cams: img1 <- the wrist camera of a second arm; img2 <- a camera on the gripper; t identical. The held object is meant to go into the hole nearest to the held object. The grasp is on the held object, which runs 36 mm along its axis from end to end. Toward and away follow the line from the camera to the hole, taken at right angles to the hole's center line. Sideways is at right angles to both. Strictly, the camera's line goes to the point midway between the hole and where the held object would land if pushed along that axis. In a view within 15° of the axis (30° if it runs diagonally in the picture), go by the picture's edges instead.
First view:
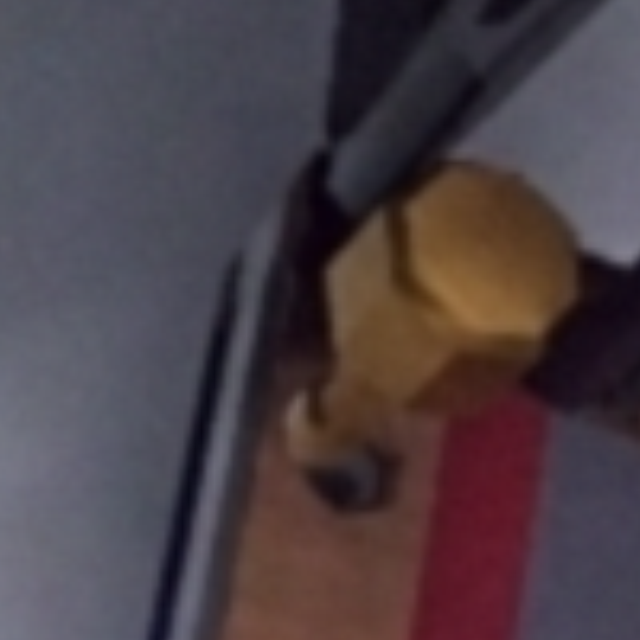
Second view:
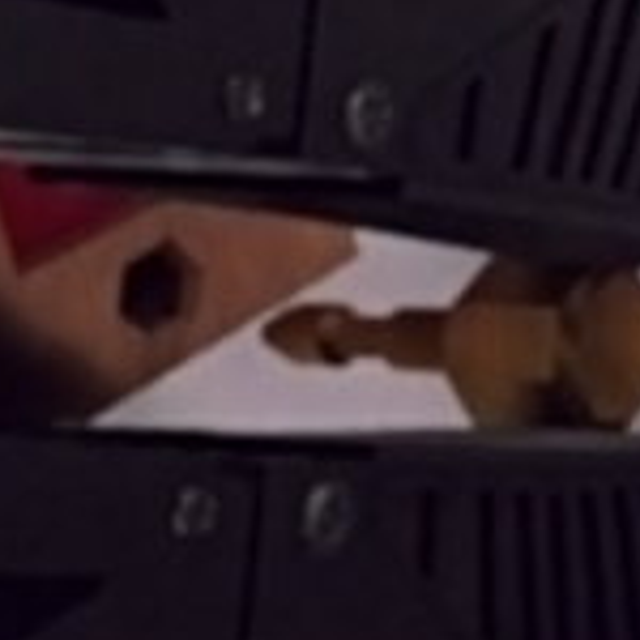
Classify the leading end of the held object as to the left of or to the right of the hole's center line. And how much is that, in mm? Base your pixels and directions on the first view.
3.2 mm left
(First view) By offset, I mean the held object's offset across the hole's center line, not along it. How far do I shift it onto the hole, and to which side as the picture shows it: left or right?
3.2 mm to the right
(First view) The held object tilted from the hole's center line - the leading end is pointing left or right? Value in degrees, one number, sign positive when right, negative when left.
-1
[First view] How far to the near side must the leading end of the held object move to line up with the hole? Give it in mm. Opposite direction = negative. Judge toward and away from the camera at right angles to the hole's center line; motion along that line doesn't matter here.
-5.7
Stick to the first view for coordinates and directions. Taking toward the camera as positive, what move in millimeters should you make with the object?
-5.7 mm
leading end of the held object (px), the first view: (305, 449)
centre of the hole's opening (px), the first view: (348, 462)
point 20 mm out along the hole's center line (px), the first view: (439, 362)
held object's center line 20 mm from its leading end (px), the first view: (403, 346)
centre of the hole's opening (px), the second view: (160, 292)
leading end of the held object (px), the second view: (268, 332)
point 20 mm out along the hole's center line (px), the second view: (355, 305)
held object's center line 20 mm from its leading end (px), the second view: (459, 341)
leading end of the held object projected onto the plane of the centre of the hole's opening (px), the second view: (206, 328)
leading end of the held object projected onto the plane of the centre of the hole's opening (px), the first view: (277, 480)
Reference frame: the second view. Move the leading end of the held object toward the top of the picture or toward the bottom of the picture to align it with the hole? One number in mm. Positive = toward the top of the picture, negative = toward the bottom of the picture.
+2.9
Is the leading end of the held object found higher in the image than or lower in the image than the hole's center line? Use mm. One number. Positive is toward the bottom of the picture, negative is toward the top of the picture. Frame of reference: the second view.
+2.9
